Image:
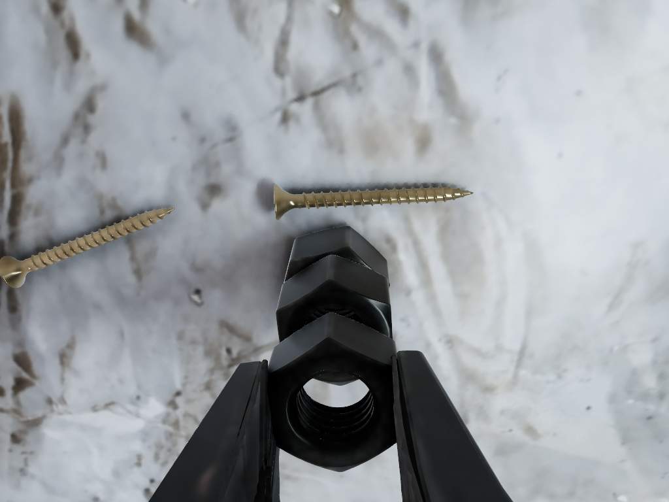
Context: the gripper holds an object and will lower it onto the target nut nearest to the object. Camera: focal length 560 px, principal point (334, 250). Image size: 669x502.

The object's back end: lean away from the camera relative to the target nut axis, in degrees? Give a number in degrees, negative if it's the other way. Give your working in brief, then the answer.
If it were straight, the object would be seen about 39° from end-on
It's seen about 29° from end-on
Its back end leans 39 - 29 = 10° closer to the camera, so its leading end points farther from the camera
Answer: -10

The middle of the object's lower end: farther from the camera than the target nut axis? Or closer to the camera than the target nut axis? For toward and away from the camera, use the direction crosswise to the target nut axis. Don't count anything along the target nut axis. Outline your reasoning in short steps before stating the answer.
Leading end at (336, 373), target nut at (335, 338)
Gap along the axis ≈ 6.3 mm
Pushed straight on, it lands at (337, 351)
Its miss has a component of 12.3 px farther from the camera
Scale that way ≈ 4.46 px/mm
Offset = 12.3 / 4.46 = 2.8 mm
Answer: farther

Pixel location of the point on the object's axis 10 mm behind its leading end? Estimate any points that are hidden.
(334, 404)

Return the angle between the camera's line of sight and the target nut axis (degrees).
35
